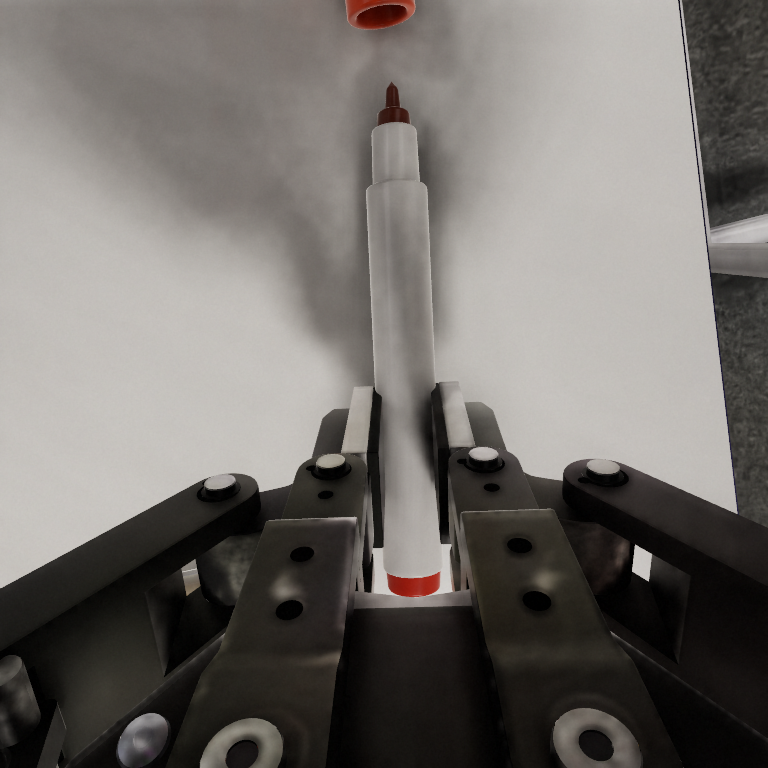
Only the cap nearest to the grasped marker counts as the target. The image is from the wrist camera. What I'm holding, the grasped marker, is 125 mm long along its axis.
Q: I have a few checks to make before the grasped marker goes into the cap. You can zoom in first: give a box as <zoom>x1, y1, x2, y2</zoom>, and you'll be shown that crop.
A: <zoom>250, 0, 530, 280</zoom>
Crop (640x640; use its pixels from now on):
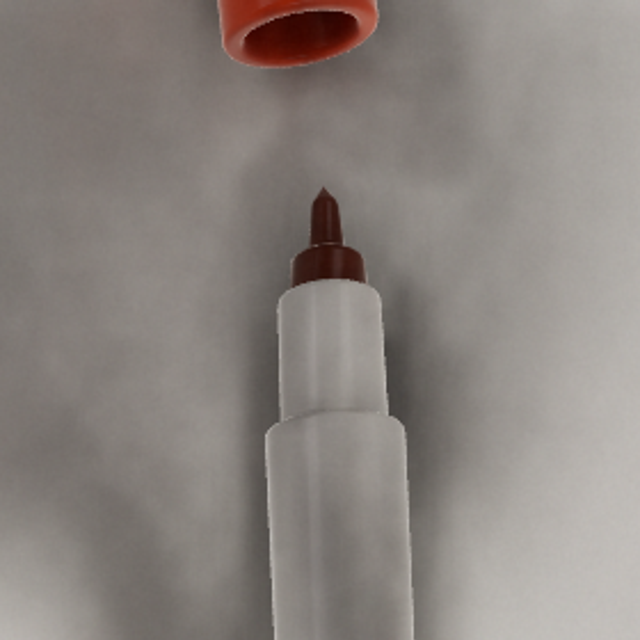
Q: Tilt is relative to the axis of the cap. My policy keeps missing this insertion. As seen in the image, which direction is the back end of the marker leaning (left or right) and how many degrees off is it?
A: Left, 5 degrees
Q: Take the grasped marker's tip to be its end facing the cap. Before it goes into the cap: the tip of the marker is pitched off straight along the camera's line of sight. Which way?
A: Away from the lens
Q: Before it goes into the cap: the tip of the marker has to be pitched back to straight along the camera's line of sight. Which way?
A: Toward the lens
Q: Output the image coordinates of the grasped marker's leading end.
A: (323, 185)
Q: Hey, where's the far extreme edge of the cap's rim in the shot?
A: (303, 59)
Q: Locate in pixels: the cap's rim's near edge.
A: (297, 14)
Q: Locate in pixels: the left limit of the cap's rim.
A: (244, 48)
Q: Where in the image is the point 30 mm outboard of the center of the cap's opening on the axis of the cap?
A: (341, 342)
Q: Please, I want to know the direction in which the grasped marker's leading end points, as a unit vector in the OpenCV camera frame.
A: [-0.05, -1.00, -0.03]
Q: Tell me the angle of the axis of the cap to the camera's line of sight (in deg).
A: 71
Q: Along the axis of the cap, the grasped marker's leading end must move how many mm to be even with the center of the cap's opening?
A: 14.3 mm
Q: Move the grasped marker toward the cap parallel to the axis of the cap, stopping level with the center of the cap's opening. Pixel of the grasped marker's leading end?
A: (304, 35)
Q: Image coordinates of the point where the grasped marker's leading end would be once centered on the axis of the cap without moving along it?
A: (320, 187)
